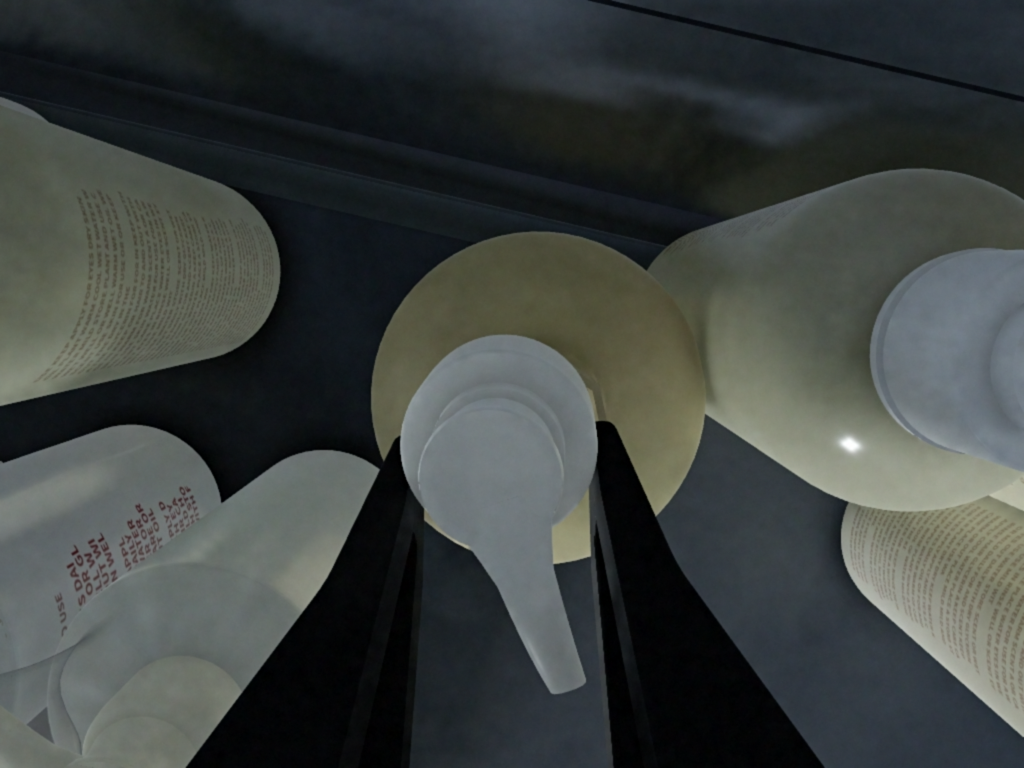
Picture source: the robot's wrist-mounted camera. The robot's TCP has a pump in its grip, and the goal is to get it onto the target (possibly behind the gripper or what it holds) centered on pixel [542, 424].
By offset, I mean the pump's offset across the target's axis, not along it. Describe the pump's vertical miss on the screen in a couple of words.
Too far up

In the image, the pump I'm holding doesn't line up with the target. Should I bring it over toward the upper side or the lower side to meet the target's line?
lower

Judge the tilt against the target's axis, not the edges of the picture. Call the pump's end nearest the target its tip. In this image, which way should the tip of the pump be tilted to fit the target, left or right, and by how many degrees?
Left, 2 degrees

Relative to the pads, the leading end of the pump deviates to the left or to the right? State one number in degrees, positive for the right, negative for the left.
+1

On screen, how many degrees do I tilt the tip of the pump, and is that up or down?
2°, down

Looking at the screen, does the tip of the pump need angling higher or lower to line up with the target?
Lower
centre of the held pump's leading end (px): (504, 423)
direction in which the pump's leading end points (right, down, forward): [0.04, -0.14, 0.99]
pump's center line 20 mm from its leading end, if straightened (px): (502, 443)
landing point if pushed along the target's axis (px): (505, 415)
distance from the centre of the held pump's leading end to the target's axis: 6.7 mm
